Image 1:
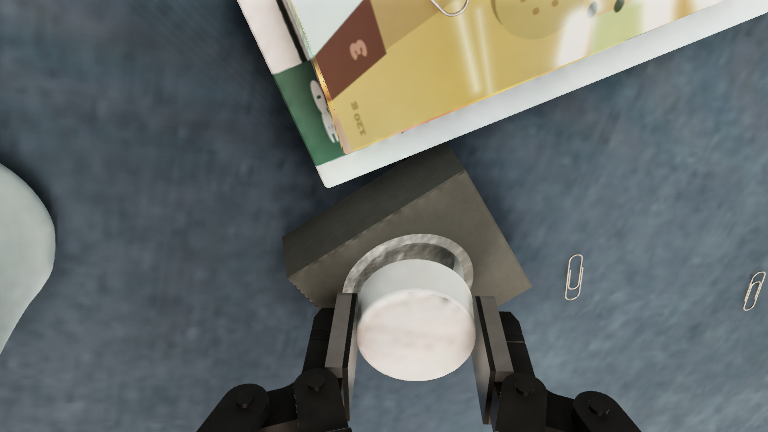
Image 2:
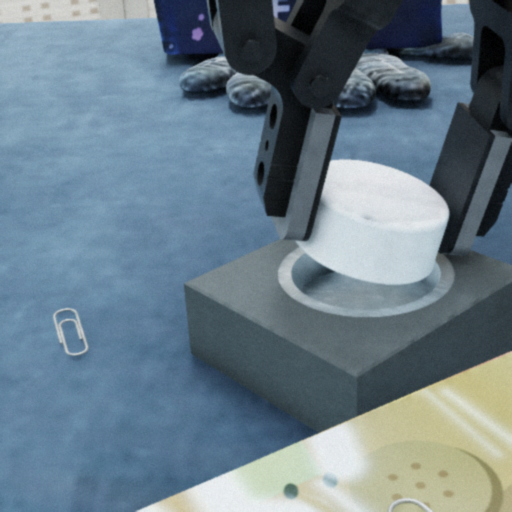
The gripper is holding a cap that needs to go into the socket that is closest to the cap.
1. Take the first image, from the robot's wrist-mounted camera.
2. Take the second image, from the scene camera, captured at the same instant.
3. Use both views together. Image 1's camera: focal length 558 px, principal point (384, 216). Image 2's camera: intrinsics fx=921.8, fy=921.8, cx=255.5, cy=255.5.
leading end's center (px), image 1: (414, 306)
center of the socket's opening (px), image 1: (409, 288)
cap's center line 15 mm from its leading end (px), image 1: (415, 335)
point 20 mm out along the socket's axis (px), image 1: (424, 328)
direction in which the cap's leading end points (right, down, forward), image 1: [0.03, -0.50, 0.87]
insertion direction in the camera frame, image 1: [-0.22, -0.56, 0.80]
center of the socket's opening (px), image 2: (365, 271)
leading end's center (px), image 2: (362, 245)
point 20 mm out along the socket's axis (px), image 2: (365, 206)
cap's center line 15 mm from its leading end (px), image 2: (377, 197)
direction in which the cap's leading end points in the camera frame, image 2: [-0.21, 0.85, 0.48]
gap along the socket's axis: 7.3 mm
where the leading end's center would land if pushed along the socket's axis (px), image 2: (362, 268)
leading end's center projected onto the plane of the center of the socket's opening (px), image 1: (409, 292)
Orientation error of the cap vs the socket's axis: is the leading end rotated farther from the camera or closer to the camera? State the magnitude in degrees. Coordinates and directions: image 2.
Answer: 0°
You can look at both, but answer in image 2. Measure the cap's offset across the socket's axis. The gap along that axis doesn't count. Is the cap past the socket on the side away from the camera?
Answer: Yes
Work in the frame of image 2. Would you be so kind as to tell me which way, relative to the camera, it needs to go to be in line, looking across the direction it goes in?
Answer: Toward the camera
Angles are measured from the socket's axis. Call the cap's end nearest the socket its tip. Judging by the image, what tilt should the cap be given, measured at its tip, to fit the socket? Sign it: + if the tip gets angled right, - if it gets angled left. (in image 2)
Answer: 15°
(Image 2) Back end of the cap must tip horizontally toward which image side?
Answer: Left
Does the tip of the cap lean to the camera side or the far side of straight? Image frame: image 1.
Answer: It leans to the far side, by 9°.
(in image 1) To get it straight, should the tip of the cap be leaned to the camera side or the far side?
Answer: Lean it 9° to the camera side.
